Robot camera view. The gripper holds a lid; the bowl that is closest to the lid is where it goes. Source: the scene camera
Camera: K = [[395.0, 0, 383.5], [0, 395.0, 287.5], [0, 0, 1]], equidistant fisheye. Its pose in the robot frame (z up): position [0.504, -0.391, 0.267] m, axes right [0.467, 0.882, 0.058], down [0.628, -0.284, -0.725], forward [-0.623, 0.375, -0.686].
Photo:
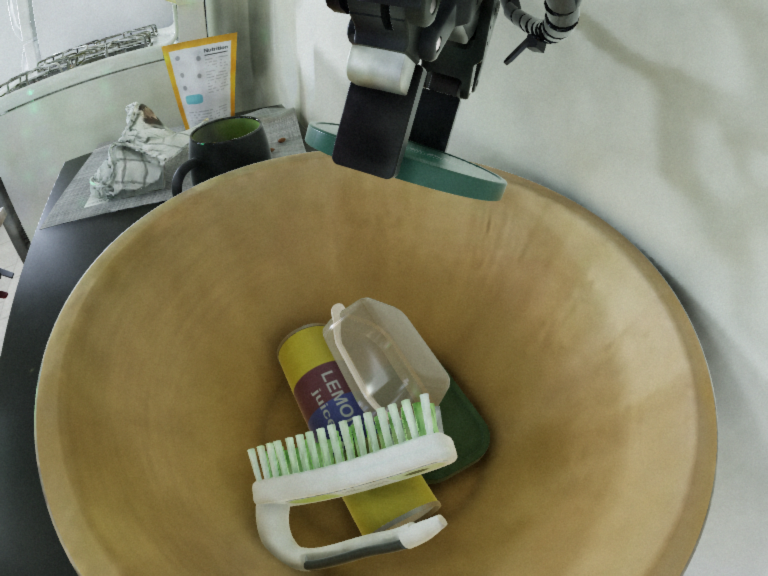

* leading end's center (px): (404, 163)
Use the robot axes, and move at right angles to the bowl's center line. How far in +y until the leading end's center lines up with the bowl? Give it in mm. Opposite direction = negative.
-20.4
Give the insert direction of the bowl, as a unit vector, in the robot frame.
[0.00, 0.00, -1.00]
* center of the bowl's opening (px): (391, 296)
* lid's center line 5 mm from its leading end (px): (408, 152)
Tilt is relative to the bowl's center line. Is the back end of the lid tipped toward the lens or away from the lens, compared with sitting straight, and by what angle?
Away from the lens, 18°
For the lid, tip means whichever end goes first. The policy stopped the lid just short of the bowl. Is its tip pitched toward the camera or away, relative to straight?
Its tip is pitched toward the camera.
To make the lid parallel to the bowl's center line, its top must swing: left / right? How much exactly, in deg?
left, 11 degrees
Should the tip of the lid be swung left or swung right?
It should be swung right.
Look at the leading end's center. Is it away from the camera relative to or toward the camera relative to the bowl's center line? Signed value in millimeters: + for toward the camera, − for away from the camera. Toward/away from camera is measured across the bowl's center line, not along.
-37.3
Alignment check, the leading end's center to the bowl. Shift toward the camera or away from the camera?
toward
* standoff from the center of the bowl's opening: 43.1 mm
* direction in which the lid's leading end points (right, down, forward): [-0.27, 0.86, 0.43]
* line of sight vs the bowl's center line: 46 degrees
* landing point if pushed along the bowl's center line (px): (397, 243)
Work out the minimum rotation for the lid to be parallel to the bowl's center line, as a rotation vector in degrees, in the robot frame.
[19, 9, 0]
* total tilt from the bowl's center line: 21 degrees
